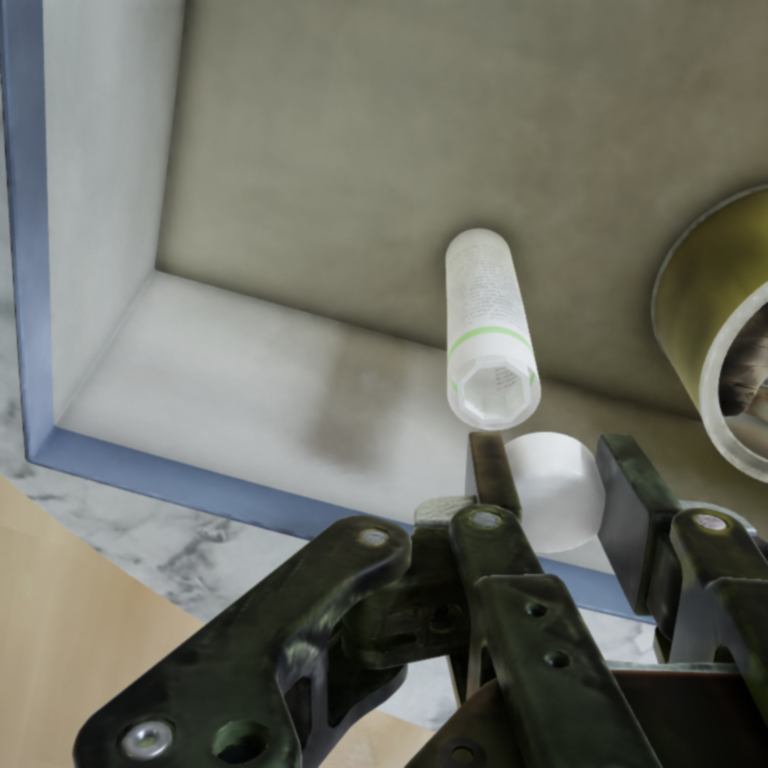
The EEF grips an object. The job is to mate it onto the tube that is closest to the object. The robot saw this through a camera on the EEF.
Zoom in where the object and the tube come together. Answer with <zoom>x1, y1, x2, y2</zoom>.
<zoom>410, 330, 690, 610</zoom>
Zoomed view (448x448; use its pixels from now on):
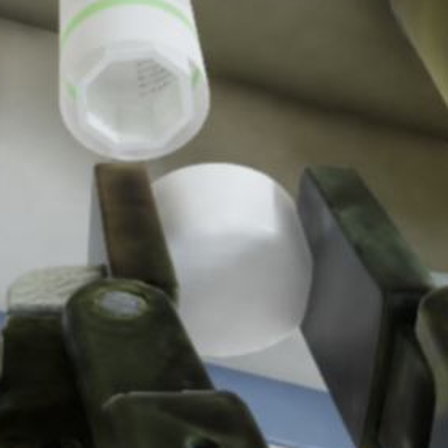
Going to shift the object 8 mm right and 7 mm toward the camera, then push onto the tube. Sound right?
No. That move goes the wrong way. Shift the object 8 mm left and 7 mm toward the camera. Then push it straight on.
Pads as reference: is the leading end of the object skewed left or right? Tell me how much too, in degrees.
Right, 1°
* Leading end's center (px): (211, 231)
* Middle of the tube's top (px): (134, 101)
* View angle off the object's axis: 37°
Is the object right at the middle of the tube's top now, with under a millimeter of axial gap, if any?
No
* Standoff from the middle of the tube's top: 27 mm
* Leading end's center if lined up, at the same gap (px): (147, 200)
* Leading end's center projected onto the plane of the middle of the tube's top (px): (191, 130)
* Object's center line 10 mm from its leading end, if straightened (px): (220, 277)
